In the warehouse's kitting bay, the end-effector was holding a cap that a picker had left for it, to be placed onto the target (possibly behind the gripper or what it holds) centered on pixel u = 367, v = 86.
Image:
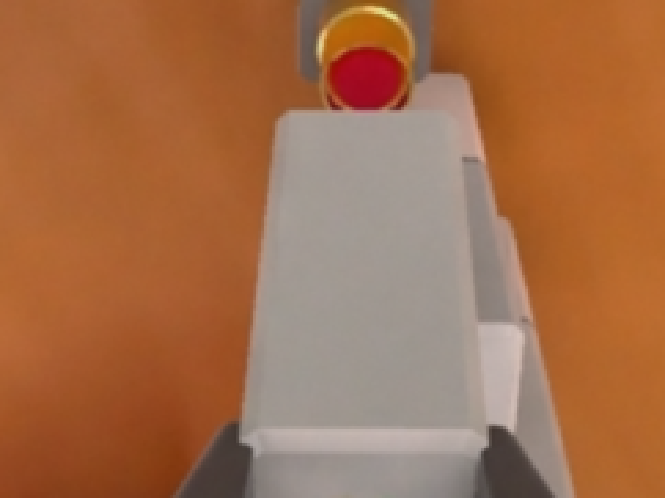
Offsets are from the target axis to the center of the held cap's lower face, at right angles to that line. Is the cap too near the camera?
No
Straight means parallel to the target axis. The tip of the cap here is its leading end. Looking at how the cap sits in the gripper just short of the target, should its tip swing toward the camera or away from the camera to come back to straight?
Its tip should swing 12° away from the camera.
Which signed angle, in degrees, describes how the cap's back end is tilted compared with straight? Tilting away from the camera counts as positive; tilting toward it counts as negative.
+12°
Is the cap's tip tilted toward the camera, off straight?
Yes.
